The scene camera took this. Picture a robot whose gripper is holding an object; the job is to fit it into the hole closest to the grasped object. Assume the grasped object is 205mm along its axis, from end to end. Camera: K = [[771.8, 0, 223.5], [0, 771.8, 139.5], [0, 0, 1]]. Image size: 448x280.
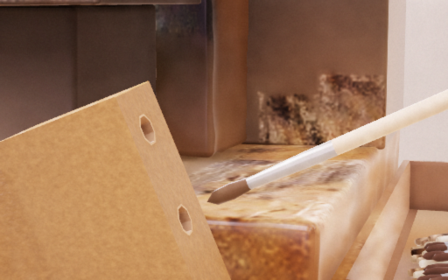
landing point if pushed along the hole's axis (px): [184, 209]
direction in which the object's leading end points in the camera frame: [-0.87, 0.39, 0.29]
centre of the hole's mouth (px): [185, 219]
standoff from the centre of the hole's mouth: 0.96 cm
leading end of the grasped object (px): [206, 201]
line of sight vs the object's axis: 70°
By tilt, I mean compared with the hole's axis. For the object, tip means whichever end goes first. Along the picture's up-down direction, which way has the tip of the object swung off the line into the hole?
Downward
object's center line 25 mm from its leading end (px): [265, 176]
